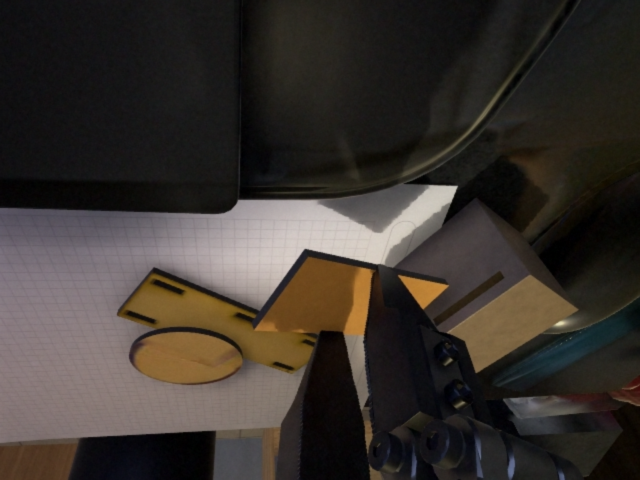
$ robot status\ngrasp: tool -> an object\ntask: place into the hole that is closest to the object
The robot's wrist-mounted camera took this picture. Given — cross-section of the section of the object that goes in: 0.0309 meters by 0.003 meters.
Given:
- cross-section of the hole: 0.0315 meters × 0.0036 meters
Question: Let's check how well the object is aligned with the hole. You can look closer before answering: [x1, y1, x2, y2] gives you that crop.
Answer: [220, 90, 610, 480]
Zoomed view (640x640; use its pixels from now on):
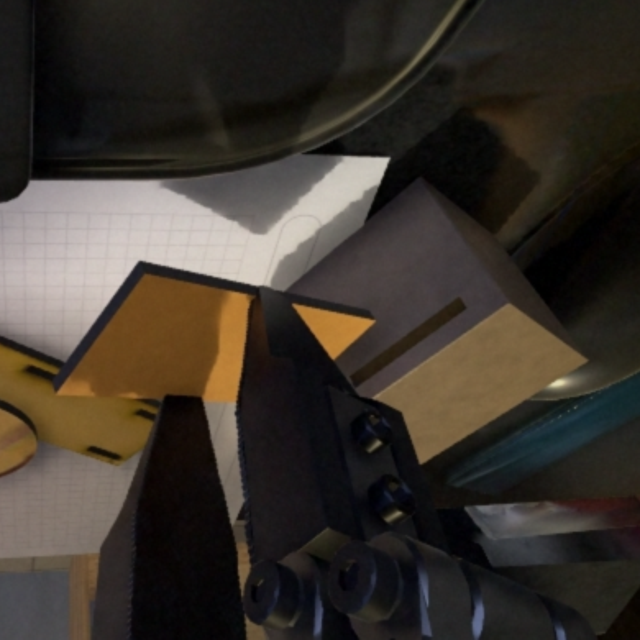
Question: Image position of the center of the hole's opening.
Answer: [405, 344]
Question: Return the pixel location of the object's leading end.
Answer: [327, 359]
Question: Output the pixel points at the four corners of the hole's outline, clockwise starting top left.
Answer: [349, 376], [459, 296], [467, 308], [354, 388]
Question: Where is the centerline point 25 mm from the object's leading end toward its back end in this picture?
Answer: [247, 349]
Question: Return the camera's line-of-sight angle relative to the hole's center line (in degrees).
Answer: 39
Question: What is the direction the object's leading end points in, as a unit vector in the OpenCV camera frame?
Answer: [0.78, 0.18, 0.60]
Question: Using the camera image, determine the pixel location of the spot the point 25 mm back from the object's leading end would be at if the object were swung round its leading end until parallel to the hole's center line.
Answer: [249, 319]
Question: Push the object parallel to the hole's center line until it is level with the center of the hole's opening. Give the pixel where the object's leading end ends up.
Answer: [360, 376]
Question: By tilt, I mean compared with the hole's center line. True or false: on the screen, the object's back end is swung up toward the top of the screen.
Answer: False
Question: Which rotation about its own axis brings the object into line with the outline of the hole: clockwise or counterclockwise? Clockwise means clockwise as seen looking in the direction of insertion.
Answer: clockwise
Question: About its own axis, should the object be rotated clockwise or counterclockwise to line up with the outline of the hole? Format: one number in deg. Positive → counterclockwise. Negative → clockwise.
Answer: -2
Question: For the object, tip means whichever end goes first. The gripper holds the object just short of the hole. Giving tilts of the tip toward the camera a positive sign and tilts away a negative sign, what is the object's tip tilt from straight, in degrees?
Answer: -7°
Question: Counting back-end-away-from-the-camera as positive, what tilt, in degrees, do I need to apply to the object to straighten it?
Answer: 7 degrees
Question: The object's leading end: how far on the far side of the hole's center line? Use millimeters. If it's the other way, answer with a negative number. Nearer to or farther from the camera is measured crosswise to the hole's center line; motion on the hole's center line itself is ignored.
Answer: 7
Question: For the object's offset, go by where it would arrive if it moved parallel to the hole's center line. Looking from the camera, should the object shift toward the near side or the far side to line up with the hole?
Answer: Near side
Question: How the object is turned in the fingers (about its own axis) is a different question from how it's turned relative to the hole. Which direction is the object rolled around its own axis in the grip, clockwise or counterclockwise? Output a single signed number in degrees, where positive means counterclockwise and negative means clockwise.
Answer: 1
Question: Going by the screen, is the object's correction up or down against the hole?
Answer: The correction is up on the screen.
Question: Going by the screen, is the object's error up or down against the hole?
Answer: The error is down on the screen.
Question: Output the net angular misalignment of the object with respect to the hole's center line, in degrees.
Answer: 14
